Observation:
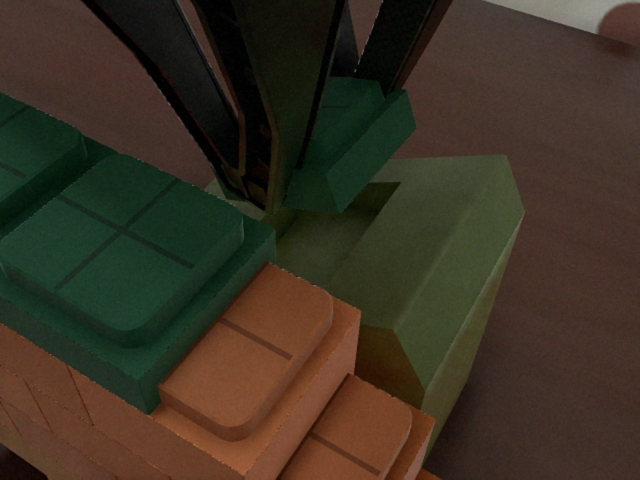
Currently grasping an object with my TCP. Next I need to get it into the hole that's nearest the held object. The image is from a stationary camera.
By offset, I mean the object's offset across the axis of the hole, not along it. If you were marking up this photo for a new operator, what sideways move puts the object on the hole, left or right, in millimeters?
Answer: Left, 9 mm
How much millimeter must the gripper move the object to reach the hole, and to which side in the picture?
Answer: 9 mm to the left
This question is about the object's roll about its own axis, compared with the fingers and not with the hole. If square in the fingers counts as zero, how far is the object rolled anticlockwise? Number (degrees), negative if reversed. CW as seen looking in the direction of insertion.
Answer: 9
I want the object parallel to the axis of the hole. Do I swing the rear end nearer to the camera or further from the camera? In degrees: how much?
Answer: 2 deg further
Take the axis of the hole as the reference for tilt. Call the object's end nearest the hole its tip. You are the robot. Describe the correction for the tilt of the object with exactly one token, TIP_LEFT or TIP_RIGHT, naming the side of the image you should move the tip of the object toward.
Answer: TIP_RIGHT
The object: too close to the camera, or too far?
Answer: Too close
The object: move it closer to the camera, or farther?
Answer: Farther
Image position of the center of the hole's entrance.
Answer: (307, 228)
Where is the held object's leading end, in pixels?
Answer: (321, 163)
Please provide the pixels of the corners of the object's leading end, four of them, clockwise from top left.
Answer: (225, 199), (306, 124), (417, 127), (340, 214)
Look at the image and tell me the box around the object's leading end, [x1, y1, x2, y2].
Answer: [225, 124, 417, 214]
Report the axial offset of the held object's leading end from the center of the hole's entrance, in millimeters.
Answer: 16
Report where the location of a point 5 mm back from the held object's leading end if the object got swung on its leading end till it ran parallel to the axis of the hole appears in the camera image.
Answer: (311, 144)
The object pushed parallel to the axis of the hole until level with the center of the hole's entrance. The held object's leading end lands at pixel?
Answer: (349, 219)
